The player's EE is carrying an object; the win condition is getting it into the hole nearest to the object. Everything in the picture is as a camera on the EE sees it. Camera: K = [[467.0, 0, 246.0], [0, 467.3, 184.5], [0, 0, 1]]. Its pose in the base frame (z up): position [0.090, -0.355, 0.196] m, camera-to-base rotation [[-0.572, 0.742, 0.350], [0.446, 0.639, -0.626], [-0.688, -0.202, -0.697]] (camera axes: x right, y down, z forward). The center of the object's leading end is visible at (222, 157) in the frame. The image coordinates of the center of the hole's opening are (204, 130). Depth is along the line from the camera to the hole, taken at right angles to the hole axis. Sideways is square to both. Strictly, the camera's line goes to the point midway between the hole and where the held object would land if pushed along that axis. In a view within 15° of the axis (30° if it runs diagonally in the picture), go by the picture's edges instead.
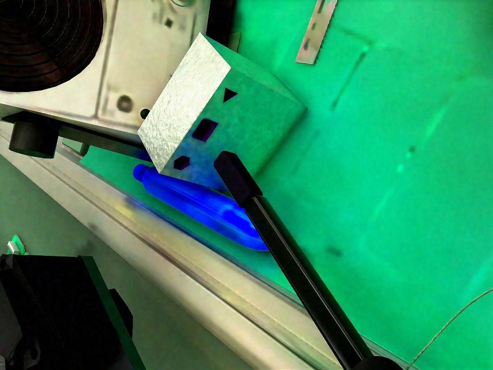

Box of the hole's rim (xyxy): [191, 118, 217, 141]
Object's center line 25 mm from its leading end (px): (241, 186)
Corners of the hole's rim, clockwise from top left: (203, 118), (217, 123), (205, 141), (191, 136)
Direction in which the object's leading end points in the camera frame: [-0.44, -0.67, 0.59]
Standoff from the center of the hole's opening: 0.0304 m
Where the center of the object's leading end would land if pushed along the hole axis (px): (202, 128)
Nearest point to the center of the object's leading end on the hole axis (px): (224, 159)
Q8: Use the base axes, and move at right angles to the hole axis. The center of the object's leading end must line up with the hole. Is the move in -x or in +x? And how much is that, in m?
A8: 0.0007 m +x
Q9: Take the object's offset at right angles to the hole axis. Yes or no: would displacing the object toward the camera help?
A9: No
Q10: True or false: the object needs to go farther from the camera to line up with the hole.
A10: True
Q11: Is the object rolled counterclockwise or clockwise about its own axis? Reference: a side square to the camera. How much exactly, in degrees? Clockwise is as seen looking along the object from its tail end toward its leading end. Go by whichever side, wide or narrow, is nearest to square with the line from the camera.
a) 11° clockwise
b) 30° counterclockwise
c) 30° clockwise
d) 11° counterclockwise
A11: b
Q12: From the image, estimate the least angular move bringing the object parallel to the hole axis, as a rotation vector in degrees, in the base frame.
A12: [2, 0, 2]
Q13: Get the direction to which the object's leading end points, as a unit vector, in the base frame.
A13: [-0.04, -1.00, 0.03]
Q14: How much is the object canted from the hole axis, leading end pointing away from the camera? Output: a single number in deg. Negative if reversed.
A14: -2
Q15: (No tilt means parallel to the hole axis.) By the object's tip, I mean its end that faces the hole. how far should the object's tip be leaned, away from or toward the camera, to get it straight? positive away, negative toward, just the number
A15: +2°
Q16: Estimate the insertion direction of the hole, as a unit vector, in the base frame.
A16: [0.00, -1.00, 0.00]
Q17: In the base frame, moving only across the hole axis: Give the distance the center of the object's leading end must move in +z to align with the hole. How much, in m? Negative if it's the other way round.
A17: -0.0022
